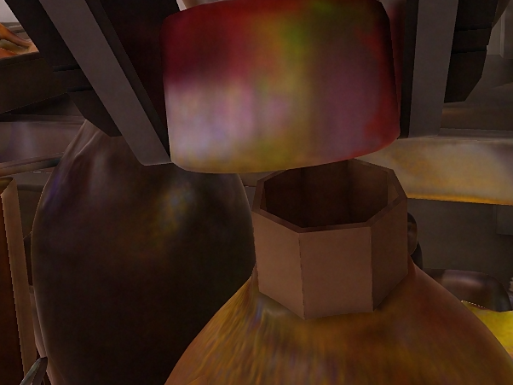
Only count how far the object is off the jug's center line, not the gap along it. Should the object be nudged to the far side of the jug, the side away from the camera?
Yes
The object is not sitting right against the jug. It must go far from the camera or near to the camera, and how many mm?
Far from the camera, by 10.3 mm.
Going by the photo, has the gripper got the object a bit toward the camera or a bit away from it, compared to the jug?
A bit toward the camera, 10.3 mm.
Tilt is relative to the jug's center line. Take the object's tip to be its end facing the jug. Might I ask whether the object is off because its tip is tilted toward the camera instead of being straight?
Yes
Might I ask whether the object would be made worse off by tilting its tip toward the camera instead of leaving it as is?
Yes
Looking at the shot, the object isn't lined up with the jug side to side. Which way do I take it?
Right
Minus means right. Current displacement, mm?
6.3 mm
